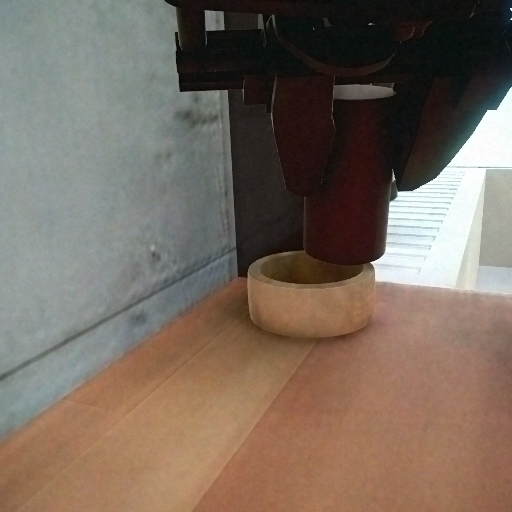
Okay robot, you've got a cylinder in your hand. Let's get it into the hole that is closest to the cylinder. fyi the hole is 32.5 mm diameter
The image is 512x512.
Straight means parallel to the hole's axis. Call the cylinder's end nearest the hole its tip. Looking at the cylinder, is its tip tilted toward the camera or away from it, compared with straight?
away
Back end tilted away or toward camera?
toward
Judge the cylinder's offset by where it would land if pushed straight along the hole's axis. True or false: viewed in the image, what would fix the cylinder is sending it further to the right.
False
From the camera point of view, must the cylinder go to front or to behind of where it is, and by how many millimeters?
To front, 9.9 mm
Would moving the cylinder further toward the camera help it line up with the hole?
Yes
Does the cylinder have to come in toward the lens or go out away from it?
in
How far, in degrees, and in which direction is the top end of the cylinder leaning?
2° to the right
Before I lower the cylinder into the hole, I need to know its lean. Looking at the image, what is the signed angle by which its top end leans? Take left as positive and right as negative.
-2°
